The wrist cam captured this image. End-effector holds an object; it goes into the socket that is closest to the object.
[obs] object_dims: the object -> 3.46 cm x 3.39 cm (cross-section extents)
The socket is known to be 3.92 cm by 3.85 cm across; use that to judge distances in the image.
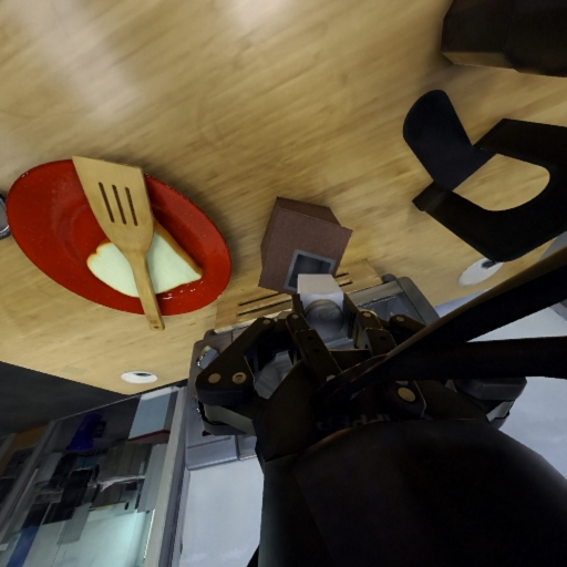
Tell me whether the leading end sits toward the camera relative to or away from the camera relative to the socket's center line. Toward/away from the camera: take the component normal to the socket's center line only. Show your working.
Leading end at [313, 289], socket at [309, 274]
Gap along the axis ≈ 20.0 mm
Pushed straight in, it lands at [311, 282]
Its miss has a component of 8.4 px away from the camera
Scale that way ≈ 0.82 px/mm
Offset = 8.4 / 0.82 = 10.2 mm
=> Away
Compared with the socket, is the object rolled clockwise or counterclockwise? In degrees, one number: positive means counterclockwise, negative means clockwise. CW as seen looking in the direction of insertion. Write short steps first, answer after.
Across its leading end, its midline runs from [297, 289] to [329, 289]
Matched to the socket, that would run from [298, 285] to [328, 293]
So it's rolled about 16° counterclockwise
=> 16
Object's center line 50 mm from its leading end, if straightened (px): [321, 313]
